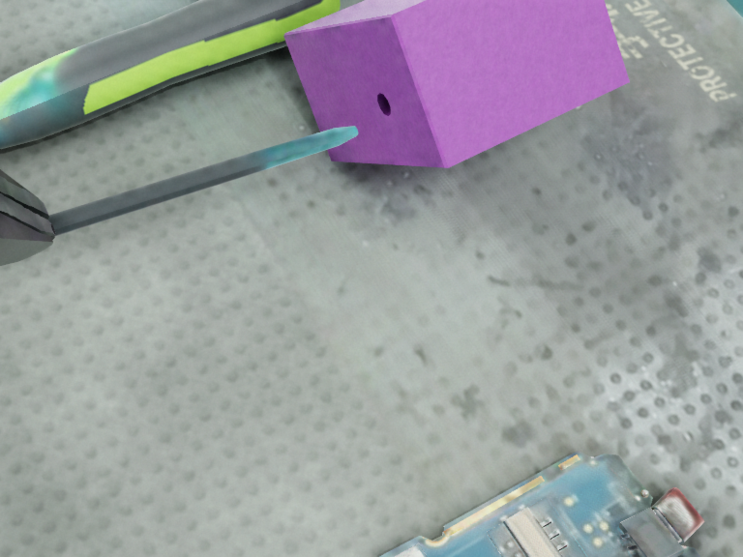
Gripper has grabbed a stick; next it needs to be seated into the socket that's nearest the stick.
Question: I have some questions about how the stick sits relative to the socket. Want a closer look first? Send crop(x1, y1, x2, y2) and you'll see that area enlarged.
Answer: crop(190, 30, 450, 290)
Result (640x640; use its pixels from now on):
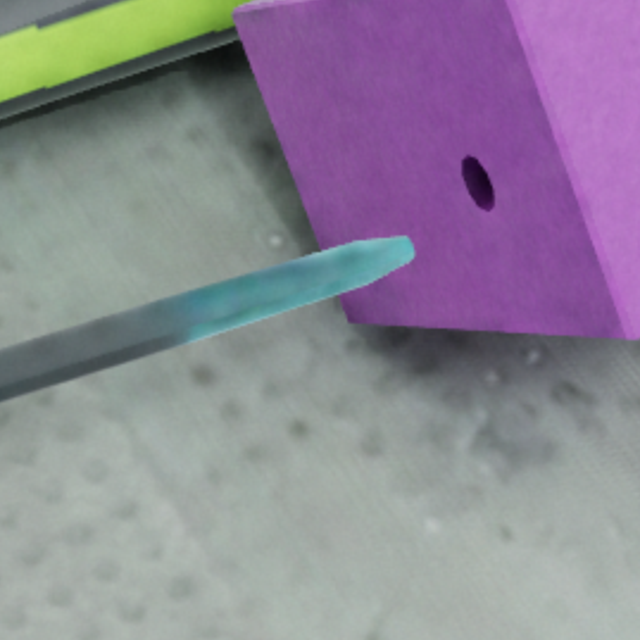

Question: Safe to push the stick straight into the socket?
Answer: No. Tilt the stick's tail end 6° down in the image, pivoting on its leading end. Shift the stick 2.4 mm up in the image and 5.5 mm away from the camera. Then push it straight in.
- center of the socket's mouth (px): [478, 183]
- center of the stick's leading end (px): [408, 248]
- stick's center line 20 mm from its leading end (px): [178, 320]
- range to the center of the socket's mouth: 27.1 cm
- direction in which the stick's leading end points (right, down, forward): [0.87, -0.32, 0.38]
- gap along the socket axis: 10.0 mm
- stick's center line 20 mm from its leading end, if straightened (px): [186, 348]
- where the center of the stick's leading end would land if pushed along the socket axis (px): [515, 200]
